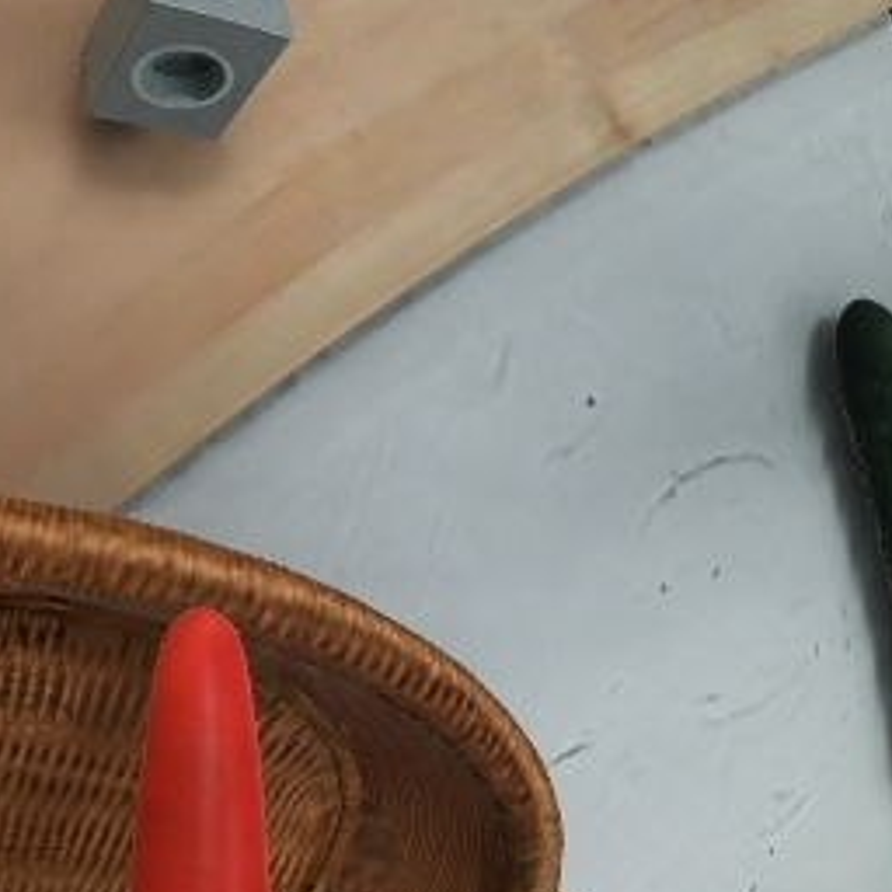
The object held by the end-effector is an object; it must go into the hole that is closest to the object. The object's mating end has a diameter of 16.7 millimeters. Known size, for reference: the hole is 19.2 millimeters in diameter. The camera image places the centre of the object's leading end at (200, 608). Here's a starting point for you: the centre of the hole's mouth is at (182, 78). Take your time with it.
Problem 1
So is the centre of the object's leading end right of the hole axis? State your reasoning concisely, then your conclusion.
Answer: Leading end at (200, 608), hole at (182, 78)
Gap along the axis ≈ 128.6 mm
Pushed straight in, it lands at (163, 94)
Its miss has a component of 20.5 px left
Scale that way ≈ 4.46 px/mm
Offset = 20.5 / 4.46 = 4.6 mm
Answer: no
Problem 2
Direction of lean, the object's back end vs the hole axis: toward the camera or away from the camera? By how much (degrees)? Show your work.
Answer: If it were straight, the object would be seen about 77° from end-on
It's seen about 86° from end-on
Its back end leans 86 - 77 = 9° away from the camera, so its leading end points toward the camera
Answer: away, 9°
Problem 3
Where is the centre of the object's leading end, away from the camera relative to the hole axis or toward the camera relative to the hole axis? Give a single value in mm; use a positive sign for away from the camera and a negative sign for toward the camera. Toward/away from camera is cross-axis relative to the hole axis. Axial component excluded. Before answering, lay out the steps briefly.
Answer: Leading end at (200, 608), hole at (182, 78)
Gap along the axis ≈ 128.6 mm
Pushed straight in, it lands at (163, 94)
Its miss has a component of 15.6 px away from the camera
Scale that way ≈ 2.76 px/mm
Offset = 15.6 / 2.76 = 5.7 mm
Answer: 5.7
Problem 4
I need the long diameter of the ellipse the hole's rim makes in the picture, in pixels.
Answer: 86 px
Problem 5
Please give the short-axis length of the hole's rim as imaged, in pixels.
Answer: 53 px
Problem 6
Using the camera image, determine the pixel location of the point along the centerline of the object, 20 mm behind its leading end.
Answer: (203, 713)
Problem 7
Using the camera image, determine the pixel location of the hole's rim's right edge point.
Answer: (225, 76)
